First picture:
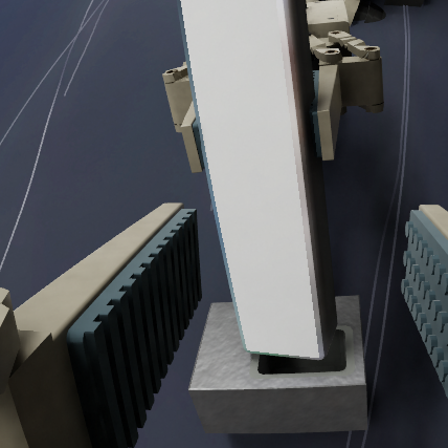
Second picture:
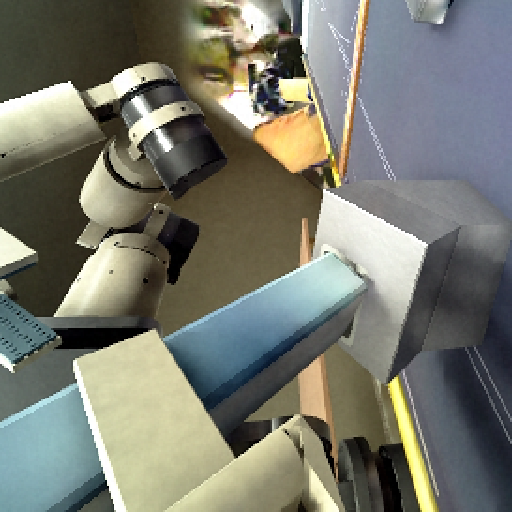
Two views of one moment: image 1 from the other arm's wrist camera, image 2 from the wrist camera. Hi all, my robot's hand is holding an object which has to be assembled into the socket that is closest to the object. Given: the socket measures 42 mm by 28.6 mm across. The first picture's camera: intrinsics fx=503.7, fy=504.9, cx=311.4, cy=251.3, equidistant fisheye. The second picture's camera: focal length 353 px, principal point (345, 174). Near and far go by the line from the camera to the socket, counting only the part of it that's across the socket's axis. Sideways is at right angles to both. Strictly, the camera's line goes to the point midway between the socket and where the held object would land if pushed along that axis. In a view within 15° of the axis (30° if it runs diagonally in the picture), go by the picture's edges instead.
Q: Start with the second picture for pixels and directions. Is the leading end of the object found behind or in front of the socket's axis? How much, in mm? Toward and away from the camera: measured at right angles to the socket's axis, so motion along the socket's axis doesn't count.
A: 6.1 mm in front
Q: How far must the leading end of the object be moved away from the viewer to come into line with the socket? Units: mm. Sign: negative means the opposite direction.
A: 6.1
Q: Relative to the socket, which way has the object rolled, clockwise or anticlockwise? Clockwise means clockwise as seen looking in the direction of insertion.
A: clockwise
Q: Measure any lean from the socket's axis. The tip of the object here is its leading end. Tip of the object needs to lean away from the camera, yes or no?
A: No
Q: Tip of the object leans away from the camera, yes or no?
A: Yes
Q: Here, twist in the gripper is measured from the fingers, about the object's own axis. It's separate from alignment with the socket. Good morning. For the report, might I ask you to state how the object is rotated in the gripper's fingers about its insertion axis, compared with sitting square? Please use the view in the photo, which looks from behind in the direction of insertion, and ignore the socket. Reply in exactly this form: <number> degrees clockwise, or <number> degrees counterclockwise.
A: 12.4 degrees clockwise
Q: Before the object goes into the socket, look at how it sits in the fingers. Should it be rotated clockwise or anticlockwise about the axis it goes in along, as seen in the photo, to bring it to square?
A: It should be rotated anticlockwise.
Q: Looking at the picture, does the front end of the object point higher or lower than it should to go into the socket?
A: higher
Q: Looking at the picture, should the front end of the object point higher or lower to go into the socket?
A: lower
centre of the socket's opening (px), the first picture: (302, 351)
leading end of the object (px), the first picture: (291, 340)
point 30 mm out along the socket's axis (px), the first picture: (295, 304)
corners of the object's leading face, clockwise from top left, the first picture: (262, 320), (337, 326), (324, 362), (244, 354)
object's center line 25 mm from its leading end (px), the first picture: (285, 298)
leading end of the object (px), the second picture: (337, 293)
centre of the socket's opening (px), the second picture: (336, 294)
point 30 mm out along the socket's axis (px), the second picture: (295, 318)
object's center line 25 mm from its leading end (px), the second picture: (305, 315)
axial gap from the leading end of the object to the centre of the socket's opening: 4.2 mm
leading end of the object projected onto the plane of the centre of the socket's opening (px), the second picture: (343, 290)
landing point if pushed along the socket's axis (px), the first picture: (292, 346)
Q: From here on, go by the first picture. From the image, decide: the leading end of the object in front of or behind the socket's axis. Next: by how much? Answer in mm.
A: 4.3 mm behind
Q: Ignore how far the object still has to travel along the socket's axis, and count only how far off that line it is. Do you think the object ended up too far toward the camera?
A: No
